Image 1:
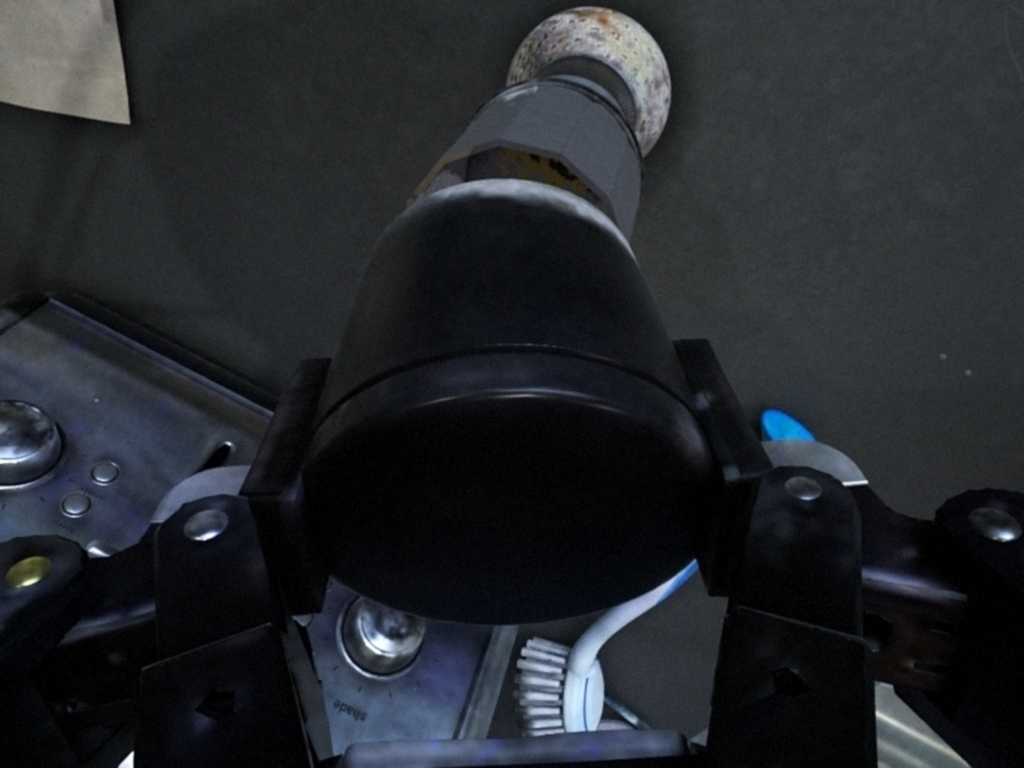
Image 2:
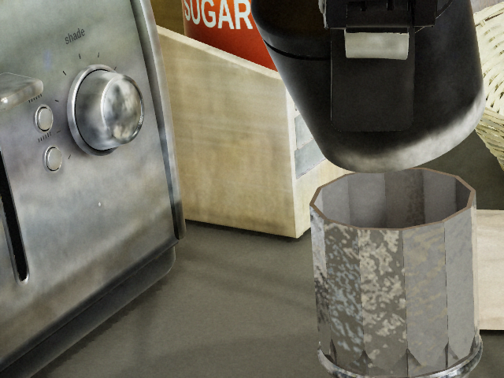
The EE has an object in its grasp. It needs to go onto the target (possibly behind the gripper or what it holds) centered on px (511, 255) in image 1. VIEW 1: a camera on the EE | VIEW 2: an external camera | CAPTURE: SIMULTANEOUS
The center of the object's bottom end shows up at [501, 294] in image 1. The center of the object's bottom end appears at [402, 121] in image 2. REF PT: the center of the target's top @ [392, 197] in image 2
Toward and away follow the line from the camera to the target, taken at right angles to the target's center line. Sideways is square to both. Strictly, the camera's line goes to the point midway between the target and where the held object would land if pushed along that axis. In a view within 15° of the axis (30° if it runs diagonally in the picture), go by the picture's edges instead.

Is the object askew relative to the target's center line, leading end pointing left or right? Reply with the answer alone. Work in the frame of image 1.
left

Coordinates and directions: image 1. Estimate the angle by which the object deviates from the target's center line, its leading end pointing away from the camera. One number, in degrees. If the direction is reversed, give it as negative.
-7

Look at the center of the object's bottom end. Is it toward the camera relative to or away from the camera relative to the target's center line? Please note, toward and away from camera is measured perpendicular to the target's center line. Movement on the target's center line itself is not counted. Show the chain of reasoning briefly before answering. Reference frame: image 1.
Image 1: leading end at [501, 294], target at [511, 255]
Image 2: leading end at [402, 121], target at [392, 197]
Let g be the gap along the axis, d the offset away from image 1's camera, and s the offset to the right in image 1
s ≈ 1.8 mm
In image 1 it looks 7.2 mm out along the axis: 0.46 g + 0.89 d - 0.01 s = 7.2
In image 2 it looks 21.9 mm out along the axis: 0.92 g + 0.16 d - 0.36 s = 21.9
Solving: g = 25.4 mm, d = -5.0 mm
Answer: toward

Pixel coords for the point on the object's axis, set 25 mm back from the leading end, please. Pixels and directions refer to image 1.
[503, 395]

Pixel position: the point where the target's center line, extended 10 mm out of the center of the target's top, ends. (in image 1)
[500, 275]

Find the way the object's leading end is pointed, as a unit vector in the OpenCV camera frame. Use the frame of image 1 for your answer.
[-0.02, -0.74, 0.68]

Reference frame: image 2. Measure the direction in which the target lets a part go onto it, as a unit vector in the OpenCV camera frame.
[0.07, 0.92, 0.38]

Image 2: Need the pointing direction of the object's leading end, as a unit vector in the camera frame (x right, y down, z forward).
[0.32, 0.78, 0.55]

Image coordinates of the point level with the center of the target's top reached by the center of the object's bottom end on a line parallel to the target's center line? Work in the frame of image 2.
[405, 201]

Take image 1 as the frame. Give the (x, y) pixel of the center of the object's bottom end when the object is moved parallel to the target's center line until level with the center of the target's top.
[527, 240]
